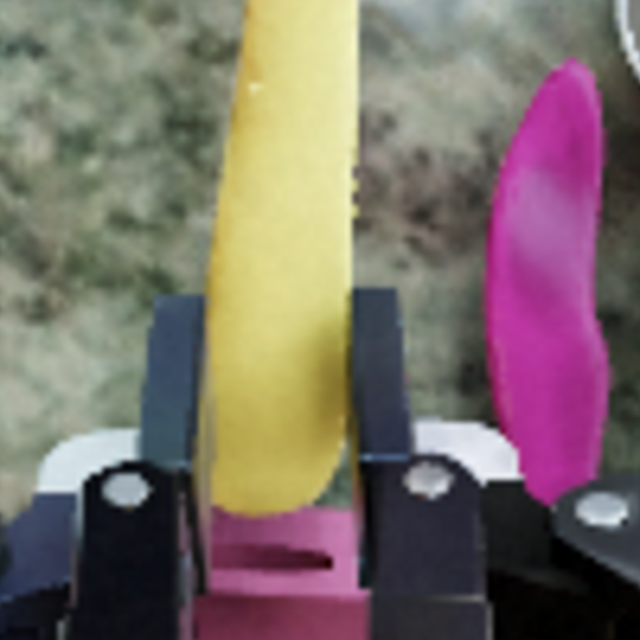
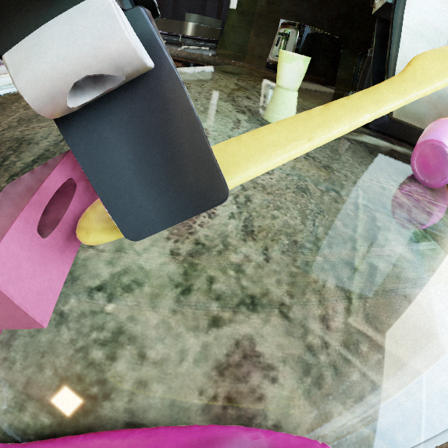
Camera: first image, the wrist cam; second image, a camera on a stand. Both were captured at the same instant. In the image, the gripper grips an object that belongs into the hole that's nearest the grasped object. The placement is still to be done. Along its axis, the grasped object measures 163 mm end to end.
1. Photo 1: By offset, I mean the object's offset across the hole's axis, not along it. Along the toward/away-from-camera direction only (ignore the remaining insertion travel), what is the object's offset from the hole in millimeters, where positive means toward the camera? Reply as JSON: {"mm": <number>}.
{"mm": -7.6}
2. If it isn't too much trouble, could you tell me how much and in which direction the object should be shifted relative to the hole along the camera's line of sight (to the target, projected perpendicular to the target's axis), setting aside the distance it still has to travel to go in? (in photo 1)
7.6 mm toward the camera
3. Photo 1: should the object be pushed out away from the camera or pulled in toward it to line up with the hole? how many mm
pulled in toward the camera, 7.6 mm
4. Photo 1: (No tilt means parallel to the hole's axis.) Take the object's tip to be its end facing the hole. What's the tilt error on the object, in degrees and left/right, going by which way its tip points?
7° right
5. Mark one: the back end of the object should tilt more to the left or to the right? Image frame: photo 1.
right
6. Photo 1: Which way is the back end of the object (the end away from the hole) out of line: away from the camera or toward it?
Toward it
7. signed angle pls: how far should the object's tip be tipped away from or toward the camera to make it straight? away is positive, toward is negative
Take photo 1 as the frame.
-2°
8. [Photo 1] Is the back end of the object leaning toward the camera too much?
Yes
